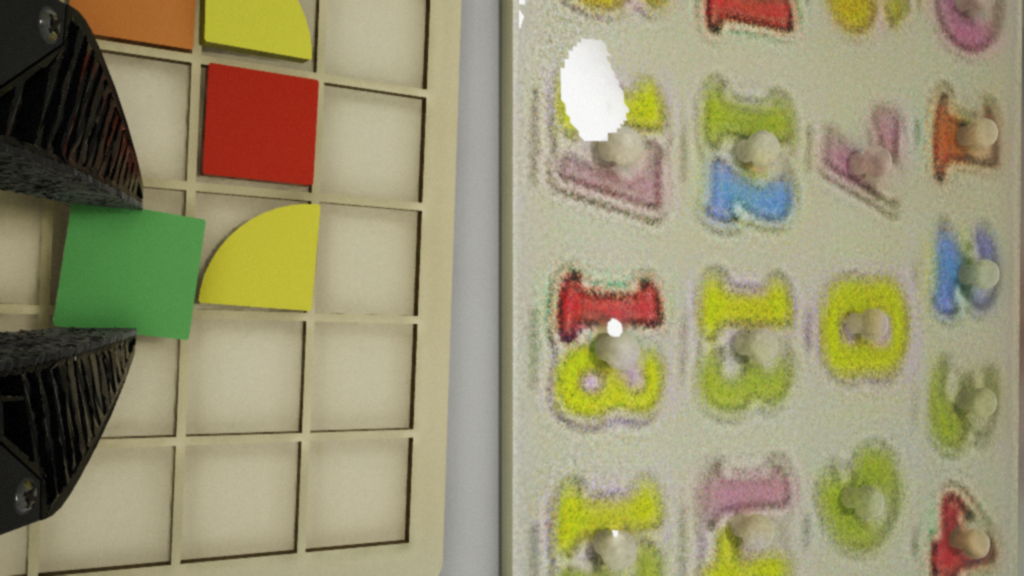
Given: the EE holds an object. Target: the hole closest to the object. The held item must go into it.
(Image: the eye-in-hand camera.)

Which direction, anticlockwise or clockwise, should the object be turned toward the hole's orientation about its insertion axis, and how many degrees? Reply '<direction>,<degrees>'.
anticlockwise,6
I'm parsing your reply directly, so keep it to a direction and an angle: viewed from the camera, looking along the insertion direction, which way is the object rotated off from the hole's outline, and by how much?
clockwise 6°
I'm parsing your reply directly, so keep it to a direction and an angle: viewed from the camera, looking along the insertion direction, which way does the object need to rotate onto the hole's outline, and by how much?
counterclockwise 6°
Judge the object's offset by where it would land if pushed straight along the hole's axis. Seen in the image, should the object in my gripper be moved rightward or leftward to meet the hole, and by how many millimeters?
Leftward, 1.0 mm
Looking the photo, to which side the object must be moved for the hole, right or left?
Left
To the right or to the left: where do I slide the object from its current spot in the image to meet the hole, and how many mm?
To the left, 1.0 mm
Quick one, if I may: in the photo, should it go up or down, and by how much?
Up, 5.8 mm
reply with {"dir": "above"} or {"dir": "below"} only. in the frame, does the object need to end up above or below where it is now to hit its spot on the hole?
{"dir": "above"}
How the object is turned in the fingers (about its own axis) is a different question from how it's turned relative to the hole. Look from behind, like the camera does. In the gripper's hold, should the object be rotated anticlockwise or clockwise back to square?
It should be rotated anticlockwise by 5 degrees.
